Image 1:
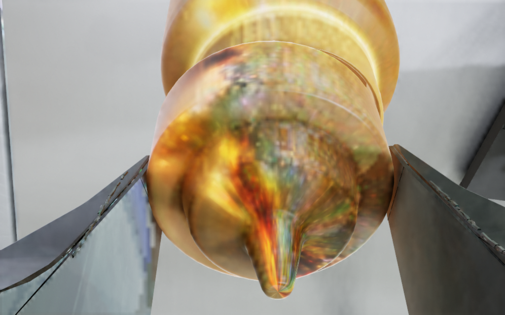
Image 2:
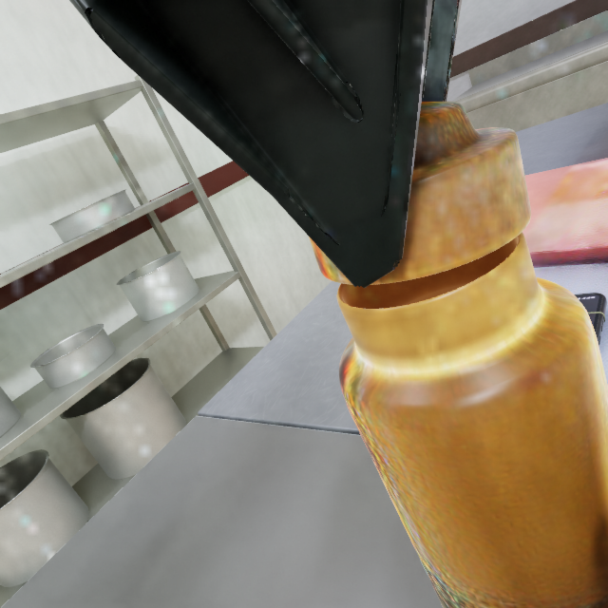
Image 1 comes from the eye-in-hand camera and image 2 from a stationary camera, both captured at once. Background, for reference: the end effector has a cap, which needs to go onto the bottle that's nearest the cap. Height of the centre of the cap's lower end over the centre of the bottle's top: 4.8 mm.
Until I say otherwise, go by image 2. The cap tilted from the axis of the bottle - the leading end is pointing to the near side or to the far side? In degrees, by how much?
0°

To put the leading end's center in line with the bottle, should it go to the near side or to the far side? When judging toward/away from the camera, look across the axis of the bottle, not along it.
Near side

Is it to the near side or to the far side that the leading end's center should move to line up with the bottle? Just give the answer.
Near side

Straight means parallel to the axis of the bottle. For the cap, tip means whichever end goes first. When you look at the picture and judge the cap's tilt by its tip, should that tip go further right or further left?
The tip should go further right.

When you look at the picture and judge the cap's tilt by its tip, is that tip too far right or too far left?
The tip is too far left.
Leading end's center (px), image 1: x=267, y=143
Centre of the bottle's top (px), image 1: x=286, y=129
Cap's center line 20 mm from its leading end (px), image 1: x=270, y=191
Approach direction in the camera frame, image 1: [-0.02, -0.64, 0.77]
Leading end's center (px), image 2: x=418, y=239
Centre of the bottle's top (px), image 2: x=422, y=261
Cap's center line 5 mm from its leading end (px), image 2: x=413, y=222
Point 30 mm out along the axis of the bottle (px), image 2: x=384, y=155
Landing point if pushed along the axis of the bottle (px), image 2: x=423, y=254
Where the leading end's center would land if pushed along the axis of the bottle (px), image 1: x=267, y=132

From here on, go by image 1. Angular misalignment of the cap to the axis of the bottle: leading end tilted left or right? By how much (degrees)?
Right, 1°

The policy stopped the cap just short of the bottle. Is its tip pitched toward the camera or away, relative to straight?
Its tip is pitched away from the camera.
